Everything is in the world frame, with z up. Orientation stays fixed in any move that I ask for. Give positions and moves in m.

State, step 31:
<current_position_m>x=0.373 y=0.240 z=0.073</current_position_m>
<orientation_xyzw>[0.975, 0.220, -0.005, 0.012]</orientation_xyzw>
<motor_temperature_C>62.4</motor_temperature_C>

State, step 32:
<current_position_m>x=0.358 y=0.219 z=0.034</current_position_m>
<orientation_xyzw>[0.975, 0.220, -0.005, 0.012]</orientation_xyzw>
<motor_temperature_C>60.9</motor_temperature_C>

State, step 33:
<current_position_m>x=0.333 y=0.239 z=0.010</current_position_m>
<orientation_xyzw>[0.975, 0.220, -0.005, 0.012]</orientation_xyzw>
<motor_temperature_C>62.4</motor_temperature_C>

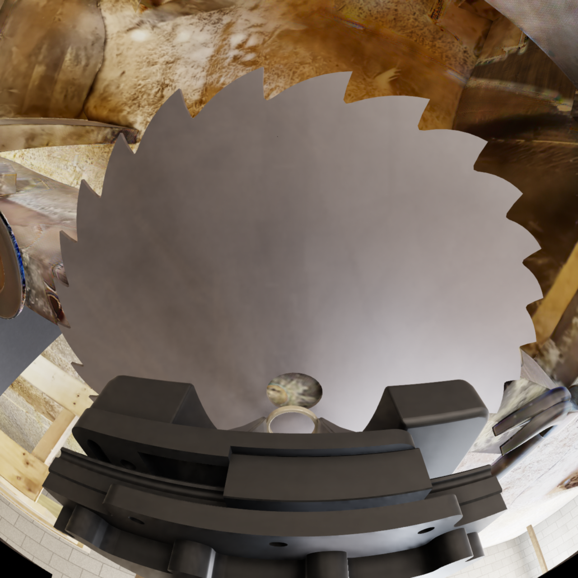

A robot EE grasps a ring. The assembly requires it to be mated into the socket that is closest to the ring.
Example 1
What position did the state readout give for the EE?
x=0.333 y=0.239 z=0.010
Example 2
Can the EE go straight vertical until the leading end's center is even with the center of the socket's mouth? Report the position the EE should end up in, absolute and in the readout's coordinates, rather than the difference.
x=0.333 y=0.239 z=0.003
